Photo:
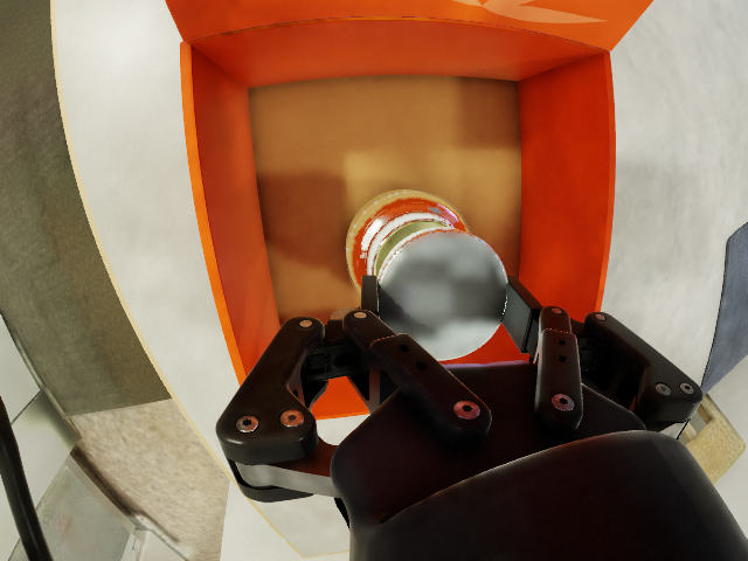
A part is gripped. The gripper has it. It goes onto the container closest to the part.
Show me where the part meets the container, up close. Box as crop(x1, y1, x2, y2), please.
crop(270, 180, 500, 410)
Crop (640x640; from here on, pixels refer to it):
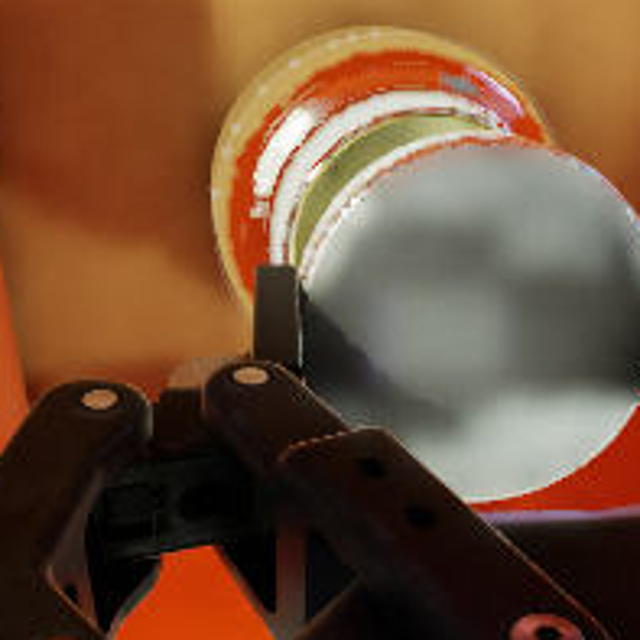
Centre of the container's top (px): (426, 249)
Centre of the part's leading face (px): (473, 310)
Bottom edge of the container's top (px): (419, 381)
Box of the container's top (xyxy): [285, 107, 560, 379]
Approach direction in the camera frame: [-0.13, -0.33, 0.94]
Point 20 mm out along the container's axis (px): (455, 282)
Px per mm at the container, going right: 4.7
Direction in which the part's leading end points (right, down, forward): [0.00, -0.19, 0.98]
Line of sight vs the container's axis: 23°
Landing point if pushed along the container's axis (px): (431, 261)
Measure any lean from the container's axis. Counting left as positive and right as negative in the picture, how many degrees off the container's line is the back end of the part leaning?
8°
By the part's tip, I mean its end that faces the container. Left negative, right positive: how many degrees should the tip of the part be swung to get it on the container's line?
-8°
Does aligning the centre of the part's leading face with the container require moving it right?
No
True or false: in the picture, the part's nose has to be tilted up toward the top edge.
True
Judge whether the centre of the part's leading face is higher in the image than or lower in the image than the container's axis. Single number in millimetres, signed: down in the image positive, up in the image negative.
2
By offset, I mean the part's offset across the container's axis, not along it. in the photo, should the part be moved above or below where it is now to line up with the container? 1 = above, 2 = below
1
